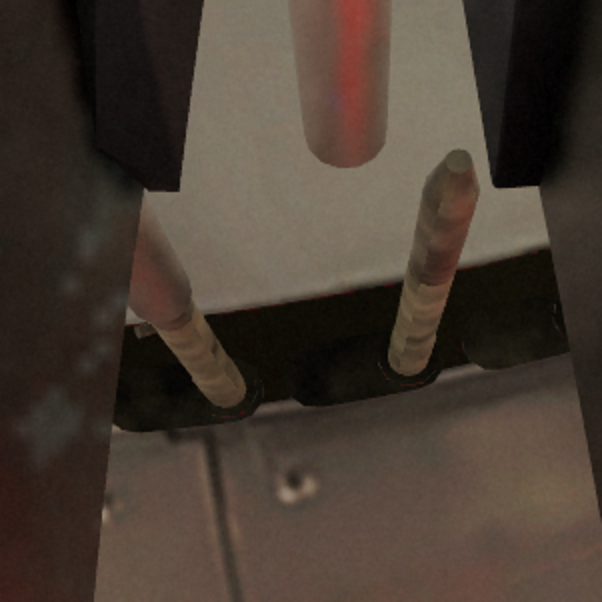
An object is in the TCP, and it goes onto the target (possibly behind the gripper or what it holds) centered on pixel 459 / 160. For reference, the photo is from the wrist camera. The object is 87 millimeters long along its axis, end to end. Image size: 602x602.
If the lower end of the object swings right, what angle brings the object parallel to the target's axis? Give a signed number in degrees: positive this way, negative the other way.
-1

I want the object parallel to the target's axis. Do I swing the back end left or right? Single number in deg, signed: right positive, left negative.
1

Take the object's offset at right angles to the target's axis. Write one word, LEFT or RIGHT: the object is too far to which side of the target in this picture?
LEFT

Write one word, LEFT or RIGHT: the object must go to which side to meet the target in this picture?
RIGHT

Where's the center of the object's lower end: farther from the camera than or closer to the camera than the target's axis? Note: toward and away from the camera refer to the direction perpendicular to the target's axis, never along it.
Farther

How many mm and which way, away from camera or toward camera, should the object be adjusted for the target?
2.2 mm toward the camera.
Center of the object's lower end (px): [345, 131]
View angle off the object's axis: 25°
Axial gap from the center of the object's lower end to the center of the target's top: 1.3 mm
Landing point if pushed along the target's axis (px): [345, 134]
